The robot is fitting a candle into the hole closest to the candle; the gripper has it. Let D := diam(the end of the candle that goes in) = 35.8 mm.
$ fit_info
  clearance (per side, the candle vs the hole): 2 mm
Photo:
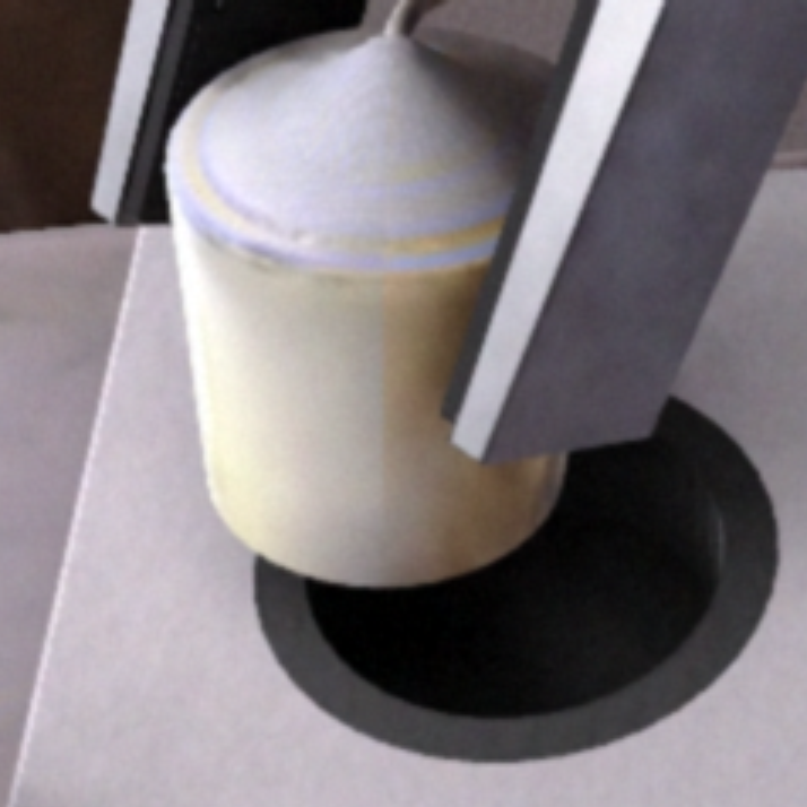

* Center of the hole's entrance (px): [511, 551]
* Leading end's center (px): [385, 479]
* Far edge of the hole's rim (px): [485, 404]
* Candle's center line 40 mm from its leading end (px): [380, 118]
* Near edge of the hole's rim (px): [539, 715]
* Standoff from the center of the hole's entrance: 3.6 mm
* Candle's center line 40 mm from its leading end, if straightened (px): [324, 151]
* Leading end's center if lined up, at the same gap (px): [507, 526]
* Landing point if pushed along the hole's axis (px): [389, 504]
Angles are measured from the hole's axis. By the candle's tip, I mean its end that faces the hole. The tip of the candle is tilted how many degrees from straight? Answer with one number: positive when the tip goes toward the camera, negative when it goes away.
+5°
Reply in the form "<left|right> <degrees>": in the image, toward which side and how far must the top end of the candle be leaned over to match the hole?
left 7
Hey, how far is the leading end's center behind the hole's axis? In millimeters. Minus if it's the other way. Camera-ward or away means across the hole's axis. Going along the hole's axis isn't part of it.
8.6
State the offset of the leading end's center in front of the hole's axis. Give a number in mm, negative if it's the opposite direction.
-8.6
